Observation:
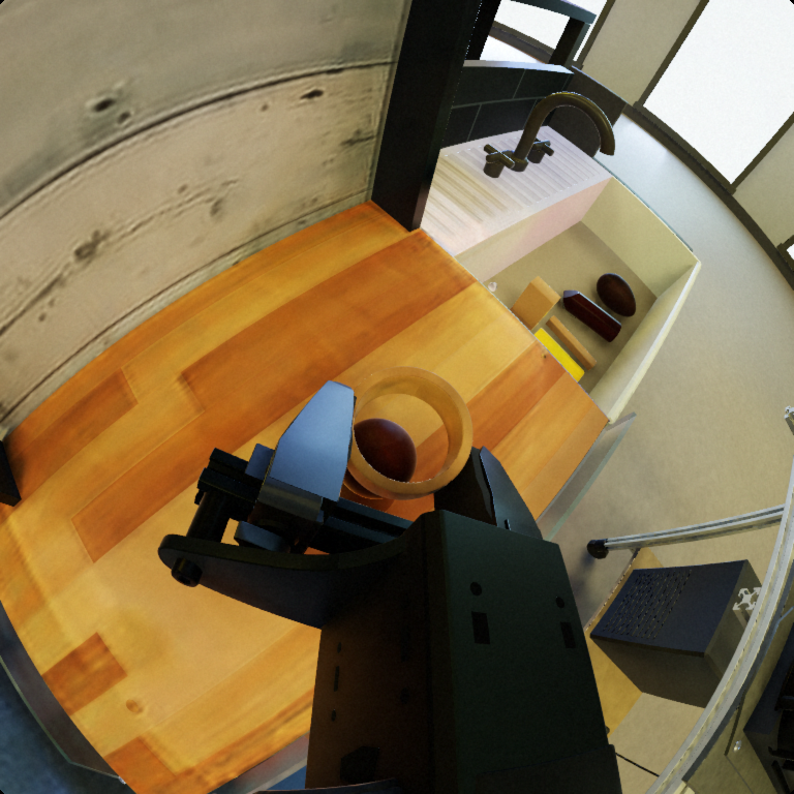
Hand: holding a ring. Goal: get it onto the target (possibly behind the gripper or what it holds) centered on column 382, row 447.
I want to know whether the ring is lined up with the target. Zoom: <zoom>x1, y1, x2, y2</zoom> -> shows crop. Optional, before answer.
<zoom>290, 340, 490, 540</zoom>
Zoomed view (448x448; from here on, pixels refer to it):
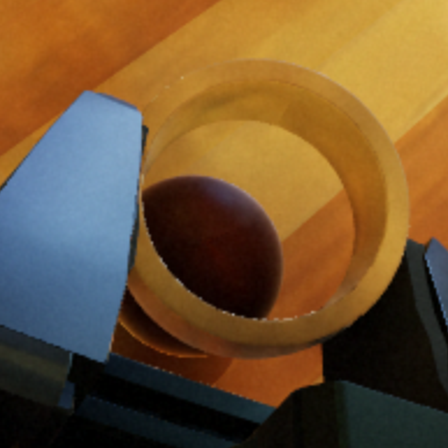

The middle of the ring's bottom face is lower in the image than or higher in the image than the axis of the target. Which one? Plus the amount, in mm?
2 mm higher

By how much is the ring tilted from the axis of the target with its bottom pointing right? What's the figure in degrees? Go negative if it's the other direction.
0
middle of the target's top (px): (206, 241)
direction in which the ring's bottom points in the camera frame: [-0.17, 0.36, 0.92]
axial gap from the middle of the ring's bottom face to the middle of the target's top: 3 mm
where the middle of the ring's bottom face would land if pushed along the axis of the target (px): (242, 229)
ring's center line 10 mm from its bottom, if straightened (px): (260, 204)
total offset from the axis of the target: 6 mm
